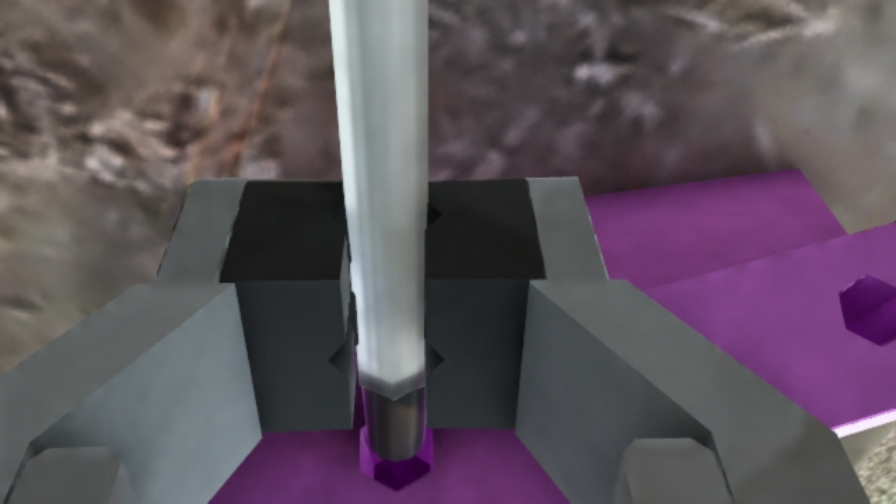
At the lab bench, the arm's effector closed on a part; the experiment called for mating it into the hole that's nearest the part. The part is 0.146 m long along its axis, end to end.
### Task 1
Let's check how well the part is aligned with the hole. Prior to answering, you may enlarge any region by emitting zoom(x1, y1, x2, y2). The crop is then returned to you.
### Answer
zoom(250, 214, 540, 504)
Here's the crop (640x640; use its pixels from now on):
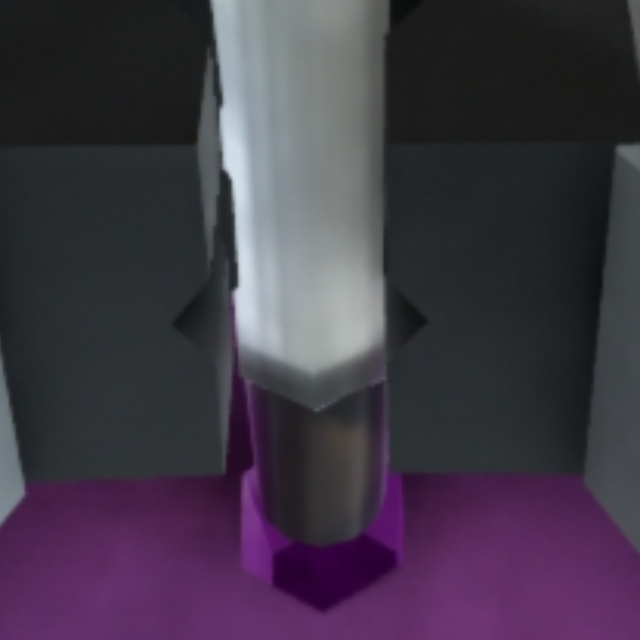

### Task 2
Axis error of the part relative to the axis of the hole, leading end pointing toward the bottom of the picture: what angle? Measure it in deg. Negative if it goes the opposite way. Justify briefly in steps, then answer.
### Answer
Leading end at (322, 504)
30 mm back along its center line: (306, 80)
If it were straight, that would be at (300, 373)
The difference has a component of 316.6 px toward the top of the picture
At about 23.28 px/mm, that's 316.6 / 23.28 = 13.6 mm
Its rear end leans asin(13.6 / 30) = 27° that way, so its leading end points toward the bottom of the picture
=> 27

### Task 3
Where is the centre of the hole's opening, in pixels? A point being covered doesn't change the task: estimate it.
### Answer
(322, 518)

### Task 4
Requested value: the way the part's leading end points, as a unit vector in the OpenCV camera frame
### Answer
[-0.02, 0.76, 0.66]

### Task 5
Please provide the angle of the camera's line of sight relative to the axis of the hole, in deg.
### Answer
9°

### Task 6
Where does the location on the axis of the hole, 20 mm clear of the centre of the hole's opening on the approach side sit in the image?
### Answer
(309, 446)

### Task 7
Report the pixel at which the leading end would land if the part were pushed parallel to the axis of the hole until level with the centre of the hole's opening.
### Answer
(324, 515)

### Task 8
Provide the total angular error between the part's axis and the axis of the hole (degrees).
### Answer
27°
